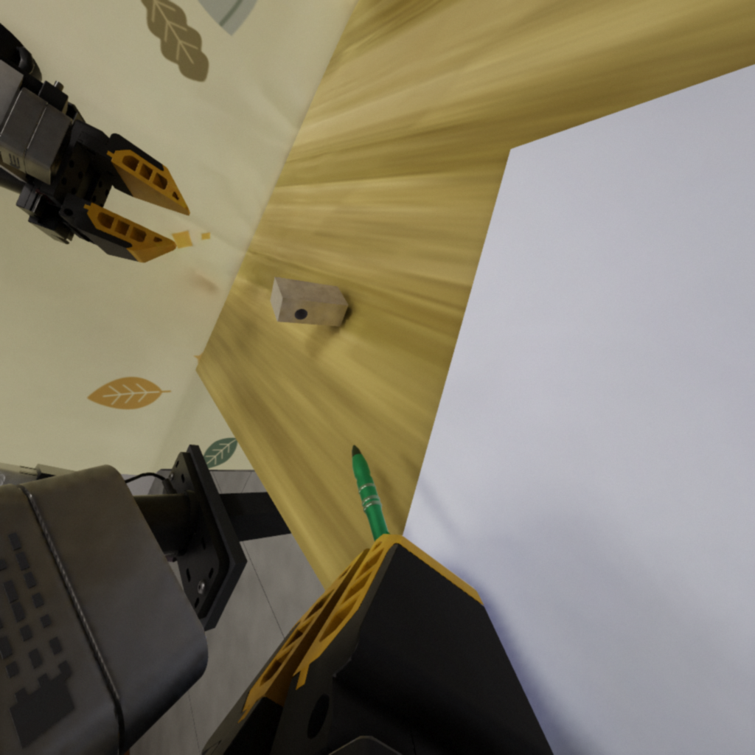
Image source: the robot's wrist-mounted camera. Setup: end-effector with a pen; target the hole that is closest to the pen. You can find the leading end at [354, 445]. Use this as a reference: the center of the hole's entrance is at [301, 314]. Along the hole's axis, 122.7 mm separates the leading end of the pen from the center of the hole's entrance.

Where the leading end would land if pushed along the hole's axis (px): [302, 319]
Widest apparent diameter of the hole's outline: 13 px
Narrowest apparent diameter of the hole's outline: 10 px
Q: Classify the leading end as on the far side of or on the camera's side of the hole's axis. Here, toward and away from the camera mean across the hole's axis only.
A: Far side
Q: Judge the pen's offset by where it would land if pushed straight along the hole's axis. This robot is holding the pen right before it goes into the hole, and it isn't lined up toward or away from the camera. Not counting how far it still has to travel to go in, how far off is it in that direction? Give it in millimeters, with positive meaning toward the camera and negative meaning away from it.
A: -5 mm
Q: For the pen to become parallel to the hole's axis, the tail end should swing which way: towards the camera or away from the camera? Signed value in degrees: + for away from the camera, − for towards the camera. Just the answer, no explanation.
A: 14.6
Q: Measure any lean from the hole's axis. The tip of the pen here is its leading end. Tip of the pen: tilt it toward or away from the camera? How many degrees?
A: Toward, 14.6°
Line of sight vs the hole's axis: 38.3°
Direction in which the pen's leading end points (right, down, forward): [-0.29, -0.57, 0.77]
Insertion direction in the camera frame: [-0.39, -0.72, 0.58]
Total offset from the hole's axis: 5 mm
